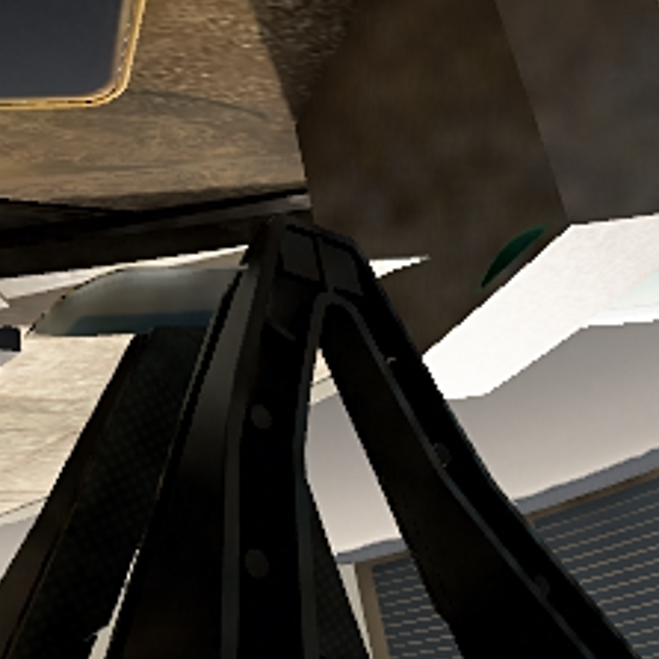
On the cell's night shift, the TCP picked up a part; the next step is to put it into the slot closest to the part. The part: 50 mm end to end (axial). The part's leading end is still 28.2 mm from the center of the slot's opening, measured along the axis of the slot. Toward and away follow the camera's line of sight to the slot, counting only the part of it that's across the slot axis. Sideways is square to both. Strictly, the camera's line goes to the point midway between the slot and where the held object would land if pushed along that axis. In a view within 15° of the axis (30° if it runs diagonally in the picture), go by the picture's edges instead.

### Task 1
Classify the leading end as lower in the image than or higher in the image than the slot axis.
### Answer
Lower
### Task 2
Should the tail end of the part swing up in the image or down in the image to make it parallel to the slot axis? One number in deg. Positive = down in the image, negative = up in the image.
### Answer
1
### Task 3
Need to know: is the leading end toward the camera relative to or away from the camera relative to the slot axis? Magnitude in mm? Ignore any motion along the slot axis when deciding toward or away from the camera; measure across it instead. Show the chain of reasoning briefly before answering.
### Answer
Leading end at (370, 285), slot at (509, 253)
Gap along the axis ≈ 28.2 mm
Pushed straight in, it lands at (541, 265)
Its miss has a component of 30.6 px toward the camera
Scale that way ≈ 3.21 px/mm
Offset = 30.6 / 3.21 = 9.5 mm
So: Toward, 9.5 mm
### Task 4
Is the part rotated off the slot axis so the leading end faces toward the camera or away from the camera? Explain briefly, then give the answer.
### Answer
If it were straight, the part would be seen about 68° from end-on
It's seen about 41° from end-on
Its tail end leans 68 - 41 = 27° toward the camera, so its leading end points away from the camera
So: Away
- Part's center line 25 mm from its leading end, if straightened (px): (198, 297)
